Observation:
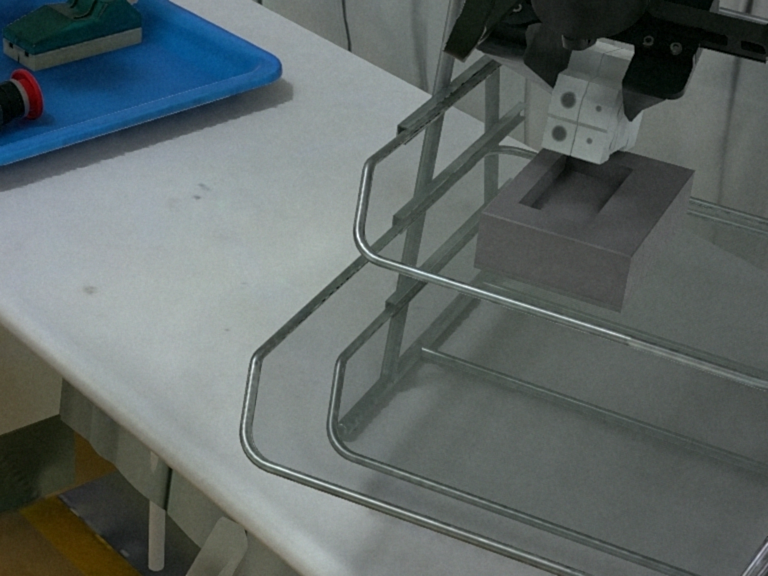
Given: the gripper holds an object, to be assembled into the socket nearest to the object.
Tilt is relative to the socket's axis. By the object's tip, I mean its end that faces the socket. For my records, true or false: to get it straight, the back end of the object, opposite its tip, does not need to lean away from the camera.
True
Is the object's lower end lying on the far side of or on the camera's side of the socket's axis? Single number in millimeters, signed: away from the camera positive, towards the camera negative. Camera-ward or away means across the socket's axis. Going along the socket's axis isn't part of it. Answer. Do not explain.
24.5
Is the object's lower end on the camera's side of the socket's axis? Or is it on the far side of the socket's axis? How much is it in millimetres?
24.5 mm to the far side
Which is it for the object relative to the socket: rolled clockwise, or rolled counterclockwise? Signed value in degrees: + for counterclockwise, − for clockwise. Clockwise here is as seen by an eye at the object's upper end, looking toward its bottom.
0
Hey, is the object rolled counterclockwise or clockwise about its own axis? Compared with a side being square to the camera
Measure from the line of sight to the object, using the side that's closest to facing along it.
Clockwise
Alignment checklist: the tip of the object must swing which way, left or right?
right
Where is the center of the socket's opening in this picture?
[577, 185]
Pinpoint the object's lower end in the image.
[588, 146]
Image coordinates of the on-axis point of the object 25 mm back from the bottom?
[599, 100]
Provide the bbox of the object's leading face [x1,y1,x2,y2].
[539, 129, 635, 165]
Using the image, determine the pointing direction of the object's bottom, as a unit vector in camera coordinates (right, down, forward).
[-0.18, 0.93, 0.32]
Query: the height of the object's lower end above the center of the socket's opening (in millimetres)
10.8
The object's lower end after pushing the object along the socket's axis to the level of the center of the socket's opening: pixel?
[585, 165]
